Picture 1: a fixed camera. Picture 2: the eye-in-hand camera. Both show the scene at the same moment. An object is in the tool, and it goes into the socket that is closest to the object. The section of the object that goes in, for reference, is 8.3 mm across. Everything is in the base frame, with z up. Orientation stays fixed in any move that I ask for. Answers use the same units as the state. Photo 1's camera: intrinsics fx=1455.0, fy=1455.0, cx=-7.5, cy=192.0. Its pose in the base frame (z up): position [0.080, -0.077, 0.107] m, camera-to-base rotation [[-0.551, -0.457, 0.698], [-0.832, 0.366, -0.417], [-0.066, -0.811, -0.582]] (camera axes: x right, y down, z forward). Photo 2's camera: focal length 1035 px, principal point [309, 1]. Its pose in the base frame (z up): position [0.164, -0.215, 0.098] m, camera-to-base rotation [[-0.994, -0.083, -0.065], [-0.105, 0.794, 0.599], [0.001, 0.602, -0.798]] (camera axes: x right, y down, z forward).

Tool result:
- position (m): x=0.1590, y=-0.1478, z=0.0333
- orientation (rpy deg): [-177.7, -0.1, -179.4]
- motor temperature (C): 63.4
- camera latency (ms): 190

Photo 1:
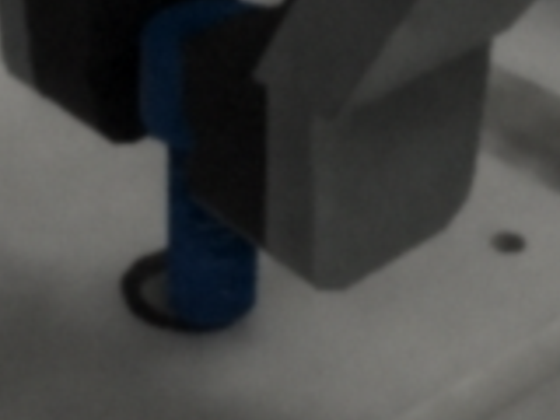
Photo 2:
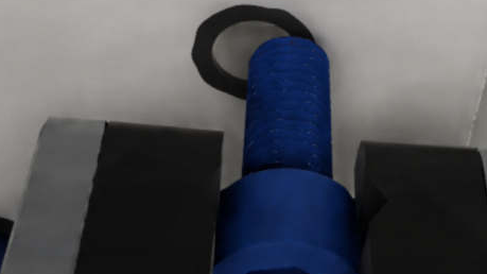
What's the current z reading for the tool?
0.0333
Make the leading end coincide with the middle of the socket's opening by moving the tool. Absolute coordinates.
x=0.1625, y=-0.1478, z=0.0323
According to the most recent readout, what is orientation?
[-177.7, -0.1, -179.4]
